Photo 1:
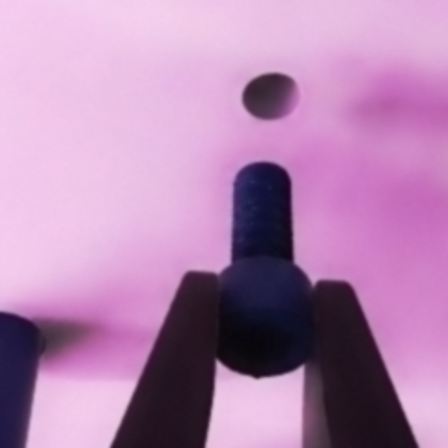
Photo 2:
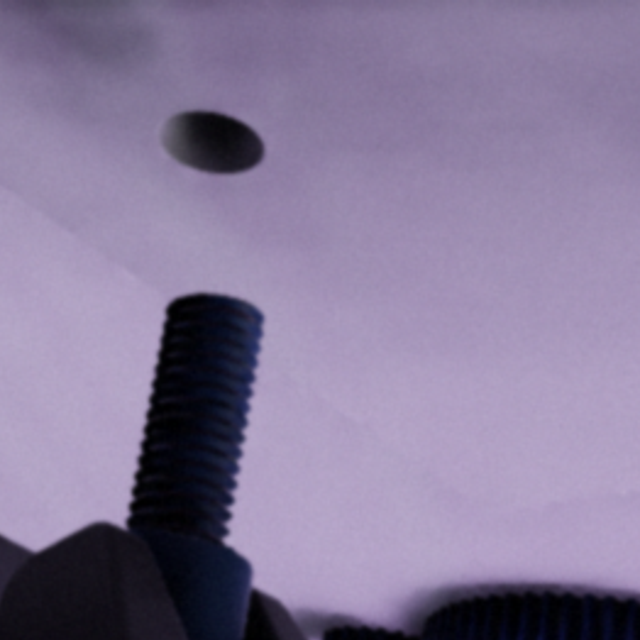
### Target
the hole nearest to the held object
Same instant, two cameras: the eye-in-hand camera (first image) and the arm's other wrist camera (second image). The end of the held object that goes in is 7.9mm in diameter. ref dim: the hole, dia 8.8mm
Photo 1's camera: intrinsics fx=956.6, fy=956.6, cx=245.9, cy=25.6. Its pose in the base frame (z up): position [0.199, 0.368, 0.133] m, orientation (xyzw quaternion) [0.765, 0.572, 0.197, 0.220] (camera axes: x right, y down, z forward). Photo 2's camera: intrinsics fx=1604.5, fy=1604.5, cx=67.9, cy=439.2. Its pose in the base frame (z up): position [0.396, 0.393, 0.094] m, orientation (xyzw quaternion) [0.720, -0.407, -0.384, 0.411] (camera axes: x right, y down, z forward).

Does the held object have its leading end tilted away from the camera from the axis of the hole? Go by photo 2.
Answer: No
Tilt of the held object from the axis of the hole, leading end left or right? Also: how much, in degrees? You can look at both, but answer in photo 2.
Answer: 1.7° left
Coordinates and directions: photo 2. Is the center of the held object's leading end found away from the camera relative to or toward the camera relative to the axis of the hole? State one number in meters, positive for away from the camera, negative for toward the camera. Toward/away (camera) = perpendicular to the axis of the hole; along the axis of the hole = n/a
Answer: 0.000
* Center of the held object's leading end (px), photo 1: (262, 180)
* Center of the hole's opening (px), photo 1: (272, 97)
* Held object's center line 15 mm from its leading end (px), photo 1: (262, 260)
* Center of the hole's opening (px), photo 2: (210, 144)
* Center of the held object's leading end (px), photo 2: (215, 314)
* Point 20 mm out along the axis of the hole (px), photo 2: (162, 356)
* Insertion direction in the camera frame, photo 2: [0.22, -0.90, 0.37]
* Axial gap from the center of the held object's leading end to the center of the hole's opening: 0.016 m
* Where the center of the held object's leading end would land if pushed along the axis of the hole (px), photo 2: (250, 150)
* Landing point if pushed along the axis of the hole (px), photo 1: (255, 109)
